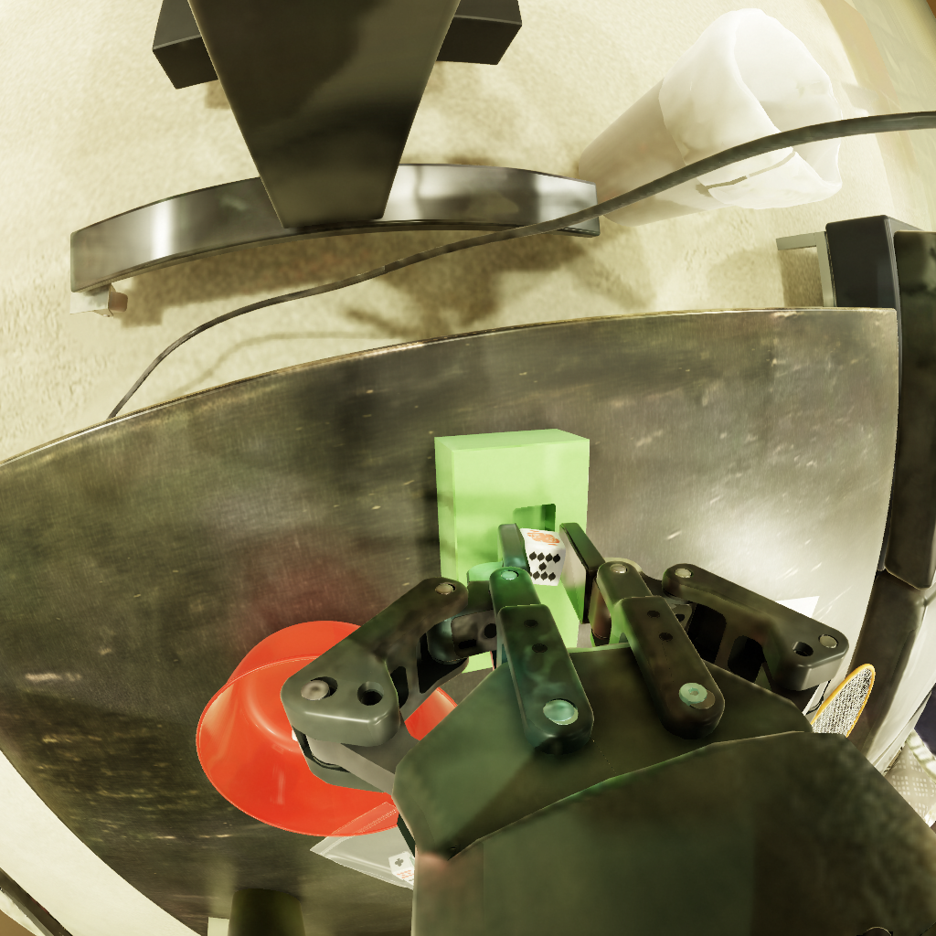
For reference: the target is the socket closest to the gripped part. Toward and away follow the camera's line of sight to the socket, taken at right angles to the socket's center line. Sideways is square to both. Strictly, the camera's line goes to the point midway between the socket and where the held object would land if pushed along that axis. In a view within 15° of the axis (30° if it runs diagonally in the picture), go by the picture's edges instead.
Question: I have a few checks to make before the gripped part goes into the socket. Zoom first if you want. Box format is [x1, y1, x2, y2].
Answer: [470, 480, 610, 620]
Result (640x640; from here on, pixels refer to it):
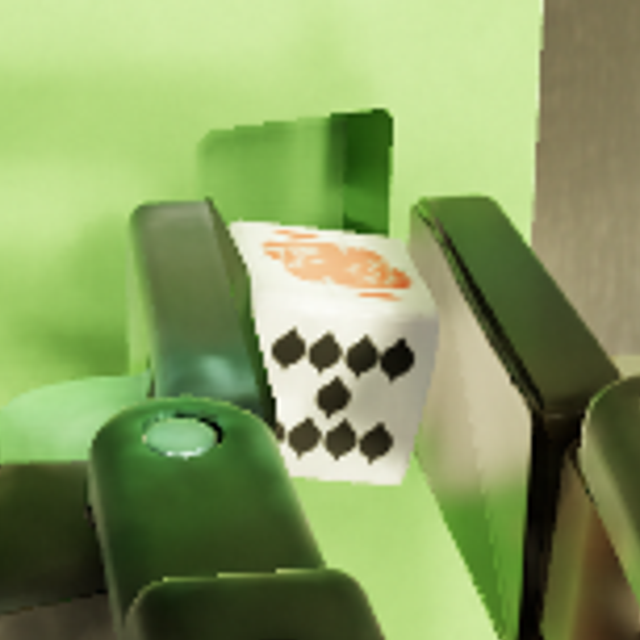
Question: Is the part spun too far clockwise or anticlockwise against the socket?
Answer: clockwise
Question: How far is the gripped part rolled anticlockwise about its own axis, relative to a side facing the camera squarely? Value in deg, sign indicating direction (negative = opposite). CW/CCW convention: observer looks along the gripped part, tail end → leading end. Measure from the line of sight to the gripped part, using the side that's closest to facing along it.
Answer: -29
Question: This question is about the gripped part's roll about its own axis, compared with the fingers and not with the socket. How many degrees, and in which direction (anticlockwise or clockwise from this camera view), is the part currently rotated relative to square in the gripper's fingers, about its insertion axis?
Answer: 8°, clockwise
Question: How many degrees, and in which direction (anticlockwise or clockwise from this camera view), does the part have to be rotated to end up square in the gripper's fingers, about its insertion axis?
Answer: 8°, anticlockwise
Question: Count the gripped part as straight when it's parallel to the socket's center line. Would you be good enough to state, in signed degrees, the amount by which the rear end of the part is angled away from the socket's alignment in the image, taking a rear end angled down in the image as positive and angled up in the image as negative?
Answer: +12°
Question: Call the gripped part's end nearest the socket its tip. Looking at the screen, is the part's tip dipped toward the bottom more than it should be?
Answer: No
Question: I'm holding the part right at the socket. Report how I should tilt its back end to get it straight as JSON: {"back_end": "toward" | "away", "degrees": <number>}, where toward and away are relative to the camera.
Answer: {"back_end": "away", "degrees": 8}
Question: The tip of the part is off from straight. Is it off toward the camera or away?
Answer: away
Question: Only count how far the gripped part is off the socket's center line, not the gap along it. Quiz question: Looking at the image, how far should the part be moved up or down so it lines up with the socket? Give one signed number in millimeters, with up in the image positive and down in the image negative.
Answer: +5.6 mm
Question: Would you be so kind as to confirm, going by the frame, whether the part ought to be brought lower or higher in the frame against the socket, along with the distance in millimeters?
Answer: Higher, 5.6 mm
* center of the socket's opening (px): (295, 219)
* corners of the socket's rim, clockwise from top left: (195, 132), (393, 106), (387, 300), (195, 332)
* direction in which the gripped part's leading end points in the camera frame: [-0.03, -0.27, 0.96]
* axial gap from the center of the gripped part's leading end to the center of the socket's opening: 5.4 mm
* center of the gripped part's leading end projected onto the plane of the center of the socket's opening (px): (273, 286)
